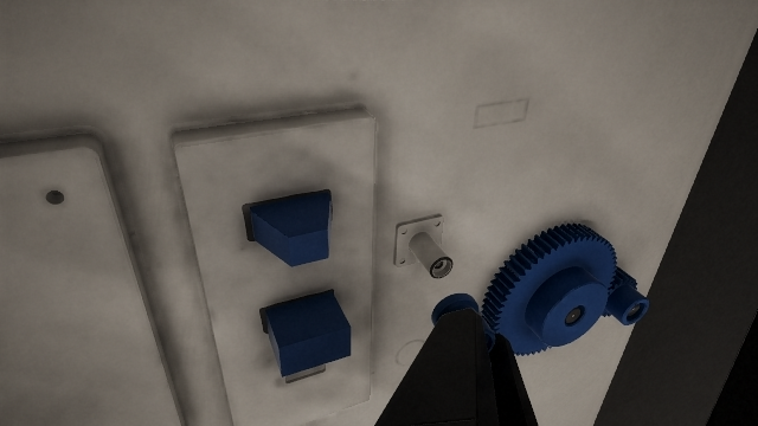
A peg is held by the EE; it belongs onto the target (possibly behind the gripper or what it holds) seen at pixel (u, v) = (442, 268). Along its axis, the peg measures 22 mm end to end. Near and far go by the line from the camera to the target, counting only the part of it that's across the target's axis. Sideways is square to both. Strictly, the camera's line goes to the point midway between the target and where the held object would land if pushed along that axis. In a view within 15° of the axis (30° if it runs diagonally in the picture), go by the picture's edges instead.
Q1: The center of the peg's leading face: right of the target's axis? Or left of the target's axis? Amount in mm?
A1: left, 5.6 mm
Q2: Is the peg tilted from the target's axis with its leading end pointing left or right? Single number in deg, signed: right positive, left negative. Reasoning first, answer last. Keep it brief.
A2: Leading end at [453, 310]
10 mm back along its center line: [466, 334]
If it were straight, that would be at [471, 333]
The difference has a component of 4.3 px left
At about 3.53 px/mm, that's 4.3 / 3.53 = 1.2 mm
Its rear end leans asin(1.2 / 10) = 7° that way, so its leading end points right
Answer: 7
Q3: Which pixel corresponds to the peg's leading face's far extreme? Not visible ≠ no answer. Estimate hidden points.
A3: [463, 322]
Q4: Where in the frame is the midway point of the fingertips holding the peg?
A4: [469, 324]
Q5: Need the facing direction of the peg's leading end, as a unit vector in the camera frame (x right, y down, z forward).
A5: [-0.27, -0.52, 0.81]
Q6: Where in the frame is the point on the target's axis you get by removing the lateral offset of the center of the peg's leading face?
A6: [465, 295]
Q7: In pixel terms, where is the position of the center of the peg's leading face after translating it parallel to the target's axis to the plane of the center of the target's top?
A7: [431, 282]
